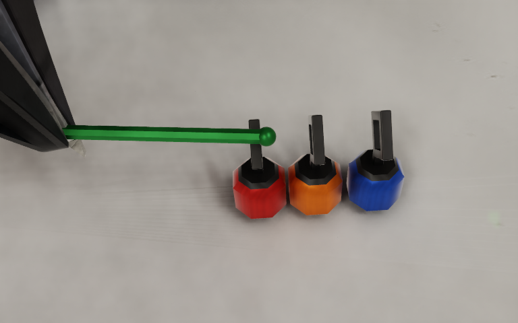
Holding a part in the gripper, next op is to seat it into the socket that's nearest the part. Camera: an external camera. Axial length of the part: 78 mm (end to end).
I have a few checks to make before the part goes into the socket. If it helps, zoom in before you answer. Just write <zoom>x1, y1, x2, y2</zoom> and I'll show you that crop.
<zoom>140, 40, 330, 230</zoom>
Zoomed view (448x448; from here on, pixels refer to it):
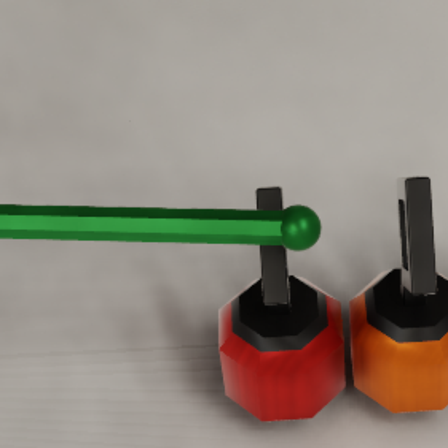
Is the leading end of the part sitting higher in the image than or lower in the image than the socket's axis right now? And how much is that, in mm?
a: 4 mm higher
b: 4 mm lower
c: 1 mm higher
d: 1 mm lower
c
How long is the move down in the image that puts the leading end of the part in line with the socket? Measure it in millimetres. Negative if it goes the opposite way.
1
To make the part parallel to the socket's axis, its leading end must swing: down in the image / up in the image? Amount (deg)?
up, 5°
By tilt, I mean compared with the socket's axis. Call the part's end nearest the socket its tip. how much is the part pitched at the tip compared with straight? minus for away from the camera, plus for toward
+6°
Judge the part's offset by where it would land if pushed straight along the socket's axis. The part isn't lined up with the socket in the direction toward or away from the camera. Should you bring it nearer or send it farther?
Farther
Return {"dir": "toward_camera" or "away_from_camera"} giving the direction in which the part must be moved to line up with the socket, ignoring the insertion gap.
{"dir": "away_from_camera"}
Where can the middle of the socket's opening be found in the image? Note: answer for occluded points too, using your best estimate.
(403, 234)
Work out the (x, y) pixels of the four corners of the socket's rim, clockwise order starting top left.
(398, 199), (404, 200), (409, 271), (403, 266)
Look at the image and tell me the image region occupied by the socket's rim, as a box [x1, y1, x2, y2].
[398, 199, 409, 271]
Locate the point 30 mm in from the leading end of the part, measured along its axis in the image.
(65, 222)
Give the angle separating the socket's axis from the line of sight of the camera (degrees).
85°
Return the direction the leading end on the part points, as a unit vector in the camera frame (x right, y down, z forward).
[0.99, 0.03, -0.11]
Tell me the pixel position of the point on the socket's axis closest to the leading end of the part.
(320, 240)
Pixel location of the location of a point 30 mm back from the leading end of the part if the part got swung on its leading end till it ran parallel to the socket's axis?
(60, 246)
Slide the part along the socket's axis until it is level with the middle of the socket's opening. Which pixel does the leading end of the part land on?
(408, 222)
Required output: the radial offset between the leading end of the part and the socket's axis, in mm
8 mm
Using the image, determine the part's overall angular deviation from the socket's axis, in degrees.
8°
